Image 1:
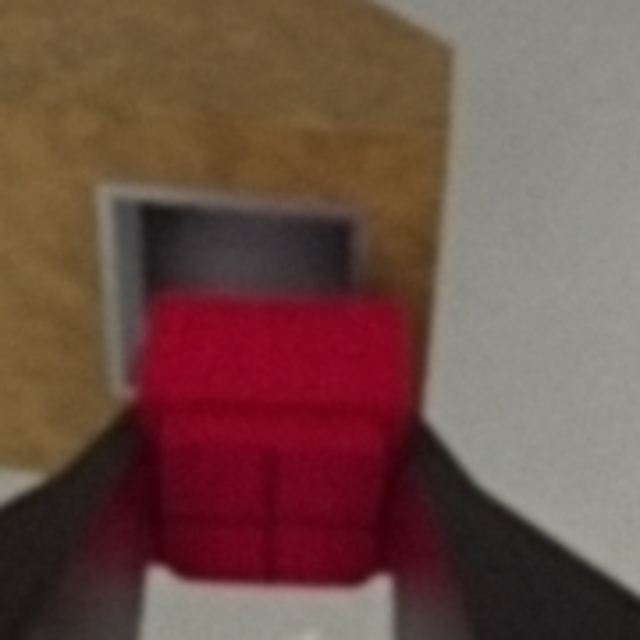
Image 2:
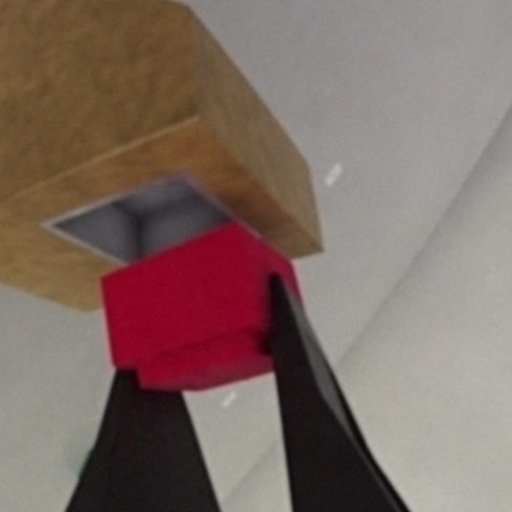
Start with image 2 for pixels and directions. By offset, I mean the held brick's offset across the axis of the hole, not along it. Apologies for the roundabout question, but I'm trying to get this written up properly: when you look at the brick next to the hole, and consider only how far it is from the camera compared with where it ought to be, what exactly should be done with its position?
Move it closer to the camera
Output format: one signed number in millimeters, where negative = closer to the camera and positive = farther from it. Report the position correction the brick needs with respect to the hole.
-1
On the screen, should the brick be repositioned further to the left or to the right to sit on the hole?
It should be repositioned further to the left.
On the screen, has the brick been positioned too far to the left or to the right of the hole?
It has been positioned too far to the right.
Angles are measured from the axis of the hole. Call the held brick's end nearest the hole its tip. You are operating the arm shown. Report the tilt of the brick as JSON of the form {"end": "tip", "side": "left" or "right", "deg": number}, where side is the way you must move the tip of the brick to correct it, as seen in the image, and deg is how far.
{"end": "tip", "side": "right", "deg": 7}
